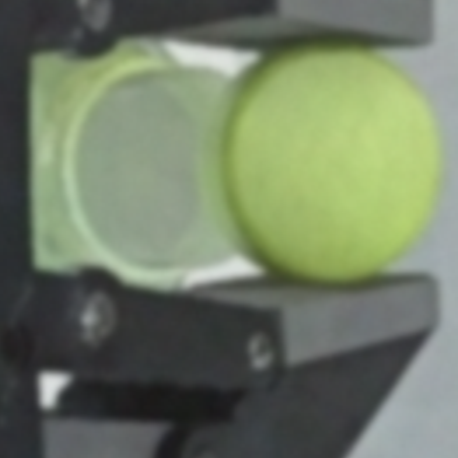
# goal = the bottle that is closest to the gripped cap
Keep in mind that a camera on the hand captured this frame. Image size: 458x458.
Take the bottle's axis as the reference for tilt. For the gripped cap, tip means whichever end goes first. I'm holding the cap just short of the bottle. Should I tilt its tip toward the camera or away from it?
Toward the camera.
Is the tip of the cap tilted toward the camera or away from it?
away
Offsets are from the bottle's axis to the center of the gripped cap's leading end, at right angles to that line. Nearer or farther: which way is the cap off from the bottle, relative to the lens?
Farther
